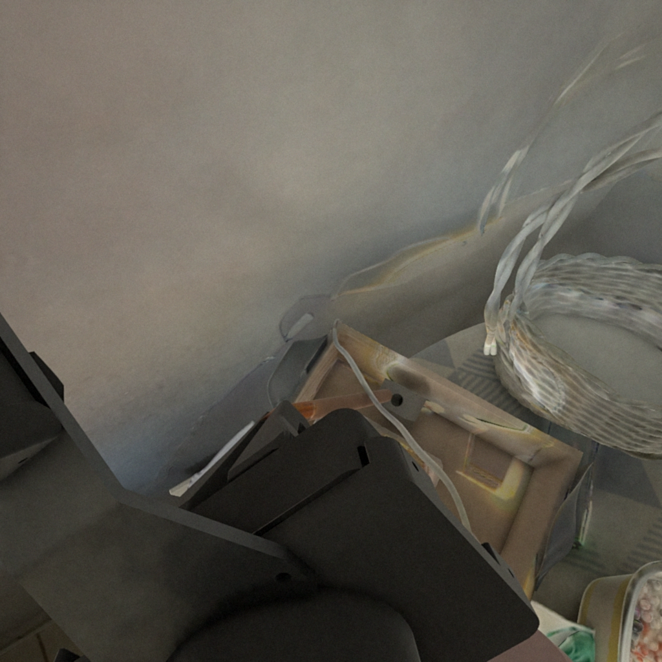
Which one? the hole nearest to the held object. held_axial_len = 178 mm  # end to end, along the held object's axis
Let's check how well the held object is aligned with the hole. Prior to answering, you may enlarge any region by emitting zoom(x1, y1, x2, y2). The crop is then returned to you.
zoom(340, 350, 440, 450)
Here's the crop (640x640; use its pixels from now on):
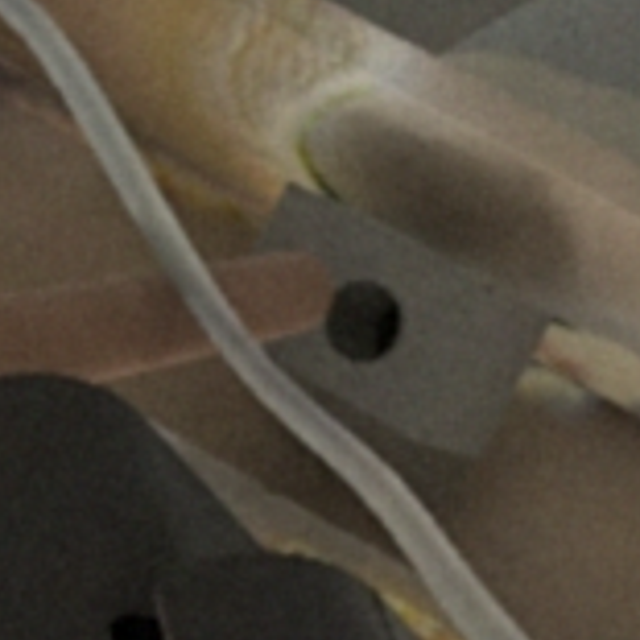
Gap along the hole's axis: 30.3 mm
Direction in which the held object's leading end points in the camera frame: [0.39, 0.07, 0.92]
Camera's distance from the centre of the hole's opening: 37.6 cm
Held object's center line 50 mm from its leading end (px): (157, 318)
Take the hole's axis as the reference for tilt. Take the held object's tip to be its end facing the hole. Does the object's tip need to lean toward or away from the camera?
It needs to lean toward the camera.
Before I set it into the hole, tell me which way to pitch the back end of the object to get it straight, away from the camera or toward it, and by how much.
Away from the camera by 10°
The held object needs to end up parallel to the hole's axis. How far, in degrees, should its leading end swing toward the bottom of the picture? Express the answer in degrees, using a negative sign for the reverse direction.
+8
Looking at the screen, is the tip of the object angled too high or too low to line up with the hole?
Too high
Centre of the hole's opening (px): (362, 321)
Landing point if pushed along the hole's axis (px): (388, 323)
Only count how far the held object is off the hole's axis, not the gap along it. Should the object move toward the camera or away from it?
away
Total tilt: 13°
